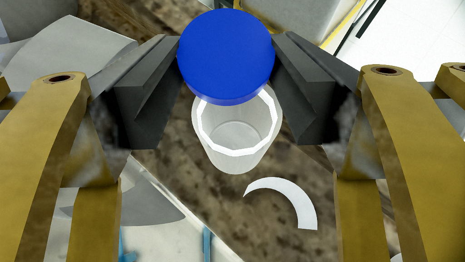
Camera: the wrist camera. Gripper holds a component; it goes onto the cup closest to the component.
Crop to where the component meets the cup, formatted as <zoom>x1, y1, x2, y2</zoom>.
<zoom>120, 0, 370, 250</zoom>
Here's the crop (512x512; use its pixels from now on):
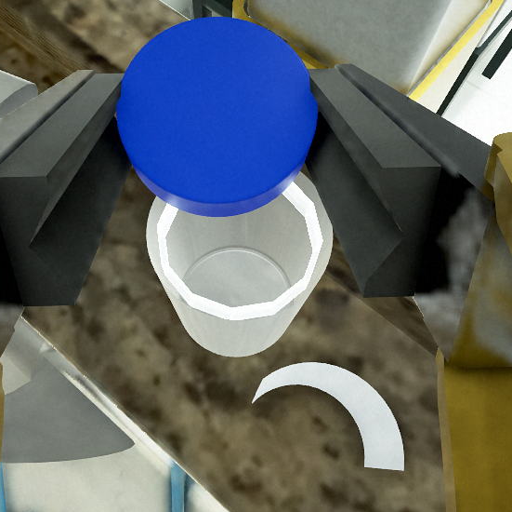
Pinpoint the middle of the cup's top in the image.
[239, 233]
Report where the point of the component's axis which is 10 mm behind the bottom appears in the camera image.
[217, 106]
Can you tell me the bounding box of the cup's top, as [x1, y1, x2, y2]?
[158, 162, 321, 312]
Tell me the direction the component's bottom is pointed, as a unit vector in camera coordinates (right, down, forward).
[-0.01, 0.18, 0.98]
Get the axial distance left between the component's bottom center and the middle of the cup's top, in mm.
6
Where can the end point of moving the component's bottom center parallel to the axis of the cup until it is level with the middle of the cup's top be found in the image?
[218, 142]
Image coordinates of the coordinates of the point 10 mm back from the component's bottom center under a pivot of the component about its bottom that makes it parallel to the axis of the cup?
[217, 99]
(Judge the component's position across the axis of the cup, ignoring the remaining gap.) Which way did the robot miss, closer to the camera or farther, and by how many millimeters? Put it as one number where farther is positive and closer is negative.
+25 mm
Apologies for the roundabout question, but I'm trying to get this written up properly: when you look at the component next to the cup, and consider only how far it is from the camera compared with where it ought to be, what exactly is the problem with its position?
It's too far from the camera
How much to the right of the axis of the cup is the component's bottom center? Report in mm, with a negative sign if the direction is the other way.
-5
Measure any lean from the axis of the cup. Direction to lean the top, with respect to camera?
Away from the camera.
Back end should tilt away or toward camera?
away
